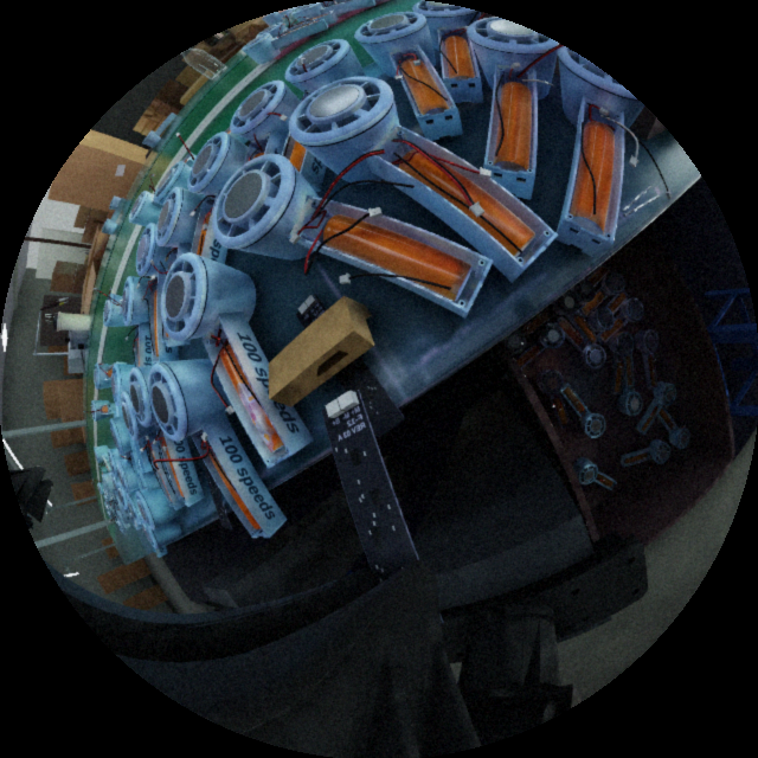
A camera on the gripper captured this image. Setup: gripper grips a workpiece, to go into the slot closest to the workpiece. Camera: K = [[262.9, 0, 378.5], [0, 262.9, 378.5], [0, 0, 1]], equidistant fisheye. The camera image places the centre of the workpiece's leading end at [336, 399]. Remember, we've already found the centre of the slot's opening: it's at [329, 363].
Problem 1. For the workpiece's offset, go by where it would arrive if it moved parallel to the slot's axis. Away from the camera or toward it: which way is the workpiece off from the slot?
toward

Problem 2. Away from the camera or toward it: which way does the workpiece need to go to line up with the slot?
away

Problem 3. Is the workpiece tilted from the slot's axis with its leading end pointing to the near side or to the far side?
Near side

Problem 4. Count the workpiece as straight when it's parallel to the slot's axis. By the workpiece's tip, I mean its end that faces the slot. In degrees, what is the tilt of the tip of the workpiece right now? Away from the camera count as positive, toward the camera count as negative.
-8°

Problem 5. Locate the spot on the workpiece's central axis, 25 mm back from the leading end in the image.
[354, 459]

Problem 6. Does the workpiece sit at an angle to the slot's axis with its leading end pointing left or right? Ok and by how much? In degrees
4° left

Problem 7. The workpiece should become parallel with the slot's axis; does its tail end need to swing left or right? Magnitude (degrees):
4° left

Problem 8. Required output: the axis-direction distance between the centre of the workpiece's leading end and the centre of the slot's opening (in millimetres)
24

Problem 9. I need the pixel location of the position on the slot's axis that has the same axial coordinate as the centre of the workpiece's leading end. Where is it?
[338, 407]

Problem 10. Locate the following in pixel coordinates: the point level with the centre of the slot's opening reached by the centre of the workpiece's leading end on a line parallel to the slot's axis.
[327, 355]

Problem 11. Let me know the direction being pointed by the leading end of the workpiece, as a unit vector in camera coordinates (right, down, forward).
[-0.32, -0.84, 0.43]
